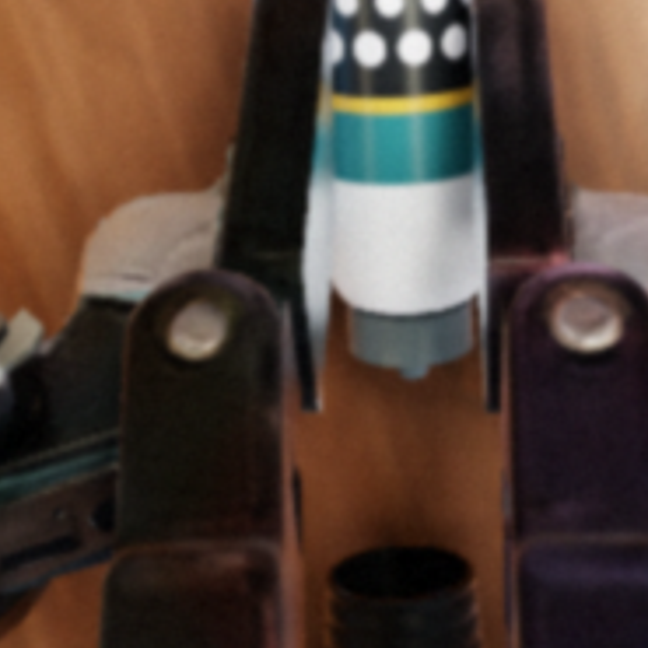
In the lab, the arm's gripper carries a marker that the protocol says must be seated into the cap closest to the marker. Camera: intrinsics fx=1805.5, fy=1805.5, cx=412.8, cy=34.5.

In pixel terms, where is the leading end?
(413, 378)
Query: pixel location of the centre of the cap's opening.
(399, 571)
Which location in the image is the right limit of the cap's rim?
(468, 567)
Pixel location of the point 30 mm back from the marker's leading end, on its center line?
(399, 93)
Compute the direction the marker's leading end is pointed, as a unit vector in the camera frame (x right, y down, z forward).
[0.05, 0.98, 0.19]
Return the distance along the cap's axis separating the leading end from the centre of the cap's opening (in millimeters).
20.0 mm
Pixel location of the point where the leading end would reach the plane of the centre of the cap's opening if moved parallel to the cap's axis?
(423, 567)
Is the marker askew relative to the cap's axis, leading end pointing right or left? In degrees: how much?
Left, 0.2°
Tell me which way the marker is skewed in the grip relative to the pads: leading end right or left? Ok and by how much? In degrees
Right, 1.8°
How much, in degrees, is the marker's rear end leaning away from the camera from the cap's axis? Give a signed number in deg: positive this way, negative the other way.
-5.6
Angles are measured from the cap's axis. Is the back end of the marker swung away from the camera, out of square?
No
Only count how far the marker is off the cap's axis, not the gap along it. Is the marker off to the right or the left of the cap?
It's off to the right.
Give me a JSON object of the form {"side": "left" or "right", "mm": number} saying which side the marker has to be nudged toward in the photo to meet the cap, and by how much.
{"side": "left", "mm": 2.4}
